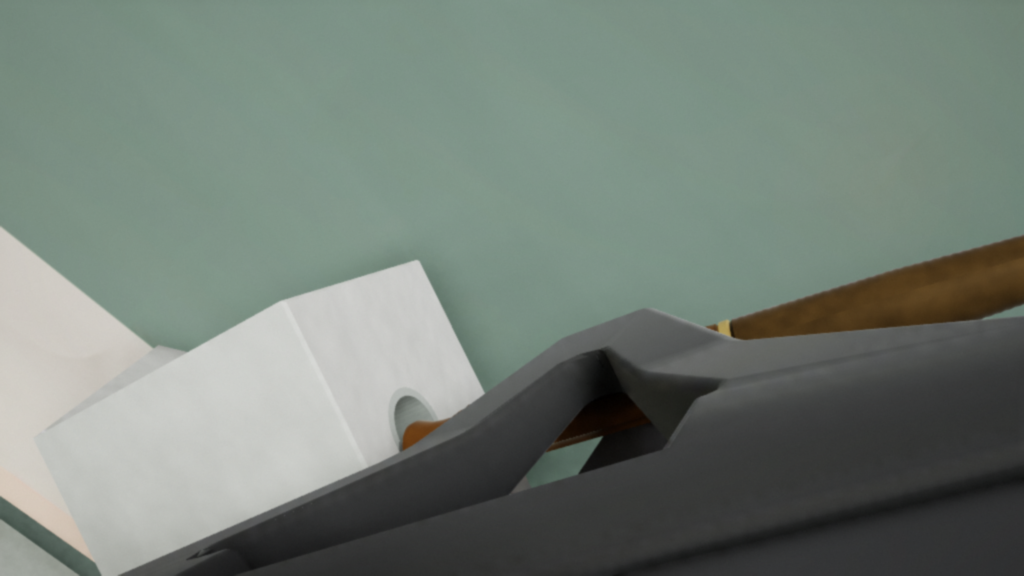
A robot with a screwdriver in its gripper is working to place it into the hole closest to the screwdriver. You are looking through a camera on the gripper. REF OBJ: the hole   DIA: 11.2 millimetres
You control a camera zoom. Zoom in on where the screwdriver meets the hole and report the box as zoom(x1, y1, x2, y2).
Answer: zoom(310, 286, 600, 576)
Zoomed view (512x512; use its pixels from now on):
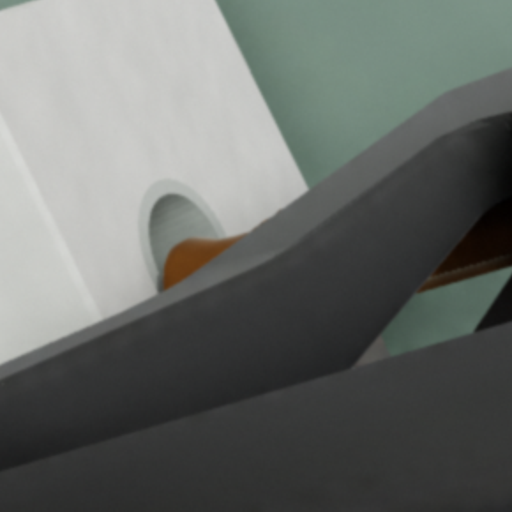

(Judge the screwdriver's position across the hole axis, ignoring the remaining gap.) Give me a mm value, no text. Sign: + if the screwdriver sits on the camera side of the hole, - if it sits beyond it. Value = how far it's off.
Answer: 4.3

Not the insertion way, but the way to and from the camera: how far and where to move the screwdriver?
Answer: 4.3 mm farther from the camera

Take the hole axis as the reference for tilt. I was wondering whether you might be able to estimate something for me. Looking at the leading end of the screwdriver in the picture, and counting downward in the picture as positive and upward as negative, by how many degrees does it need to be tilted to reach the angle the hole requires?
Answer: +5°

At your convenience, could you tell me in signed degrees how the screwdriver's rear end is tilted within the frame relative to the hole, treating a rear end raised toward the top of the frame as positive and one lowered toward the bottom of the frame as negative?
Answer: -5°

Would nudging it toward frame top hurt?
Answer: No

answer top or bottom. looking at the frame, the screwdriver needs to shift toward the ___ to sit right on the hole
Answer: top
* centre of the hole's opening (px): (190, 254)
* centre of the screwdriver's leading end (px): (193, 297)
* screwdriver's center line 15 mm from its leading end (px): (348, 249)
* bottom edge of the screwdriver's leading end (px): (210, 353)
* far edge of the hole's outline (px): (220, 242)
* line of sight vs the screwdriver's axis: 58°
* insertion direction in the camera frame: [-0.84, 0.41, 0.36]
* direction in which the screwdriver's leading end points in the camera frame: [-0.87, 0.33, 0.37]
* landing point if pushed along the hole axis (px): (179, 302)
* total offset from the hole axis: 5.5 mm
